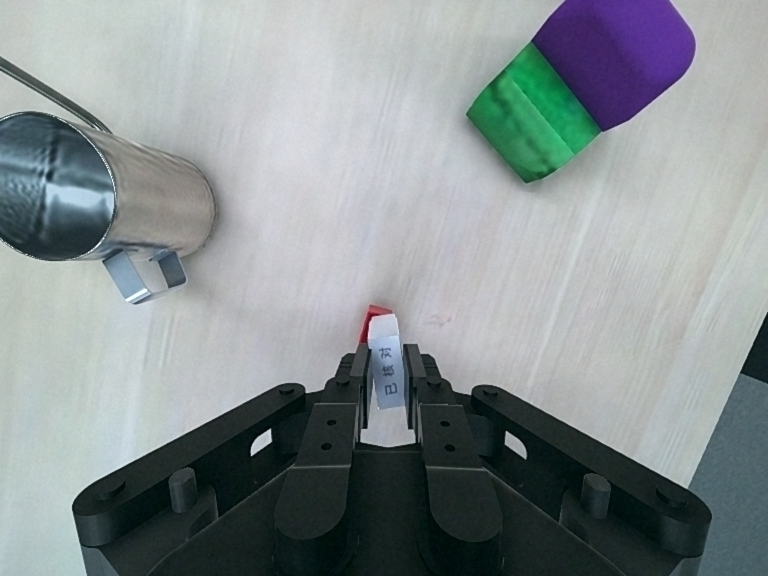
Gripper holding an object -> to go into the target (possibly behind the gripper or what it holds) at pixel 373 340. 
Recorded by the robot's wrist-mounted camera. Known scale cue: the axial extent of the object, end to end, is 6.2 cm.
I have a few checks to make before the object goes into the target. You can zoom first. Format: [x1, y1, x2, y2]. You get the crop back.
[310, 280, 450, 420]
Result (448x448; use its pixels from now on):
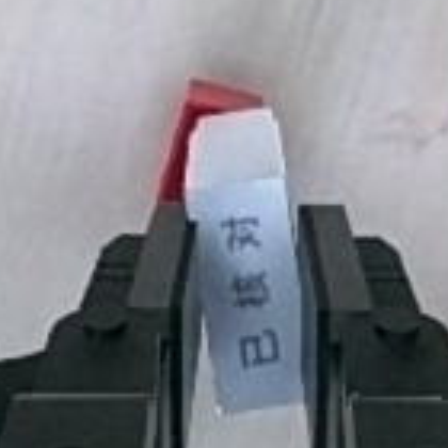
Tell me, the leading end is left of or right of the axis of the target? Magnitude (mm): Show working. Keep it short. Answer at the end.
Leading end at (246, 195), target at (203, 194)
Gap along the axis ≈ 2.5 mm
Pushed straight in, it lands at (246, 191)
Its miss has a component of 43.5 px right
Scale that way ≈ 4.87 px/mm
Offset = 43.5 / 4.87 = 8.9 mm
So: 8.9 mm right
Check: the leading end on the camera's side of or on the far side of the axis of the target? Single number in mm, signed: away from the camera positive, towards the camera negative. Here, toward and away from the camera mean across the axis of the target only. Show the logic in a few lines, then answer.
Leading end at (246, 195), target at (203, 194)
Gap along the axis ≈ 2.5 mm
Pushed straight in, it lands at (246, 191)
Its miss has a component of 3.8 px towards the camera
Scale that way ≈ 4.68 px/mm
Offset = 3.8 / 4.68 = 0.8 mm
So: -0.8
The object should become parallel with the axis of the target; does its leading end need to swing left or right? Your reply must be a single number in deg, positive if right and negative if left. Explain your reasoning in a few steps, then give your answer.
Leading end at (246, 195)
50 mm back along its center line: (250, 271)
If it were straight, that would be at (251, 300)
The difference has a component of 2.4 px left
At about 6.46 px/mm, that's 2.4 / 6.46 = 0.4 mm
Its rear end leans asin(0.4 / 50) = 0° that way
So: 0
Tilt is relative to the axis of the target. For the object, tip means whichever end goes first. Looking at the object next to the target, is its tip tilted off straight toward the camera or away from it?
Its tip is tilted off away from the camera.
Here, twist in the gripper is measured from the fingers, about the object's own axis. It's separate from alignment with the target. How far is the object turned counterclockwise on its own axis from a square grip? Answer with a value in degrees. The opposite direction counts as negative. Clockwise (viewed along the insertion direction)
9
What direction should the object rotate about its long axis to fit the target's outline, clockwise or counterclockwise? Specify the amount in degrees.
25 degrees clockwise
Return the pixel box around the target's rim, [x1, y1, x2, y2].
[143, 104, 263, 282]
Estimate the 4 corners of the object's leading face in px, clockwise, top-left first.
(197, 117), (270, 106), (295, 272), (223, 283)
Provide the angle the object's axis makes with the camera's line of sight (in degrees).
13
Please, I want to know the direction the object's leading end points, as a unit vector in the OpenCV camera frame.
[0.00, -0.07, 1.00]
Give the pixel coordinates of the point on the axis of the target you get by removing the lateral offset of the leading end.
(202, 198)
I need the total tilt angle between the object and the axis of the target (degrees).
5
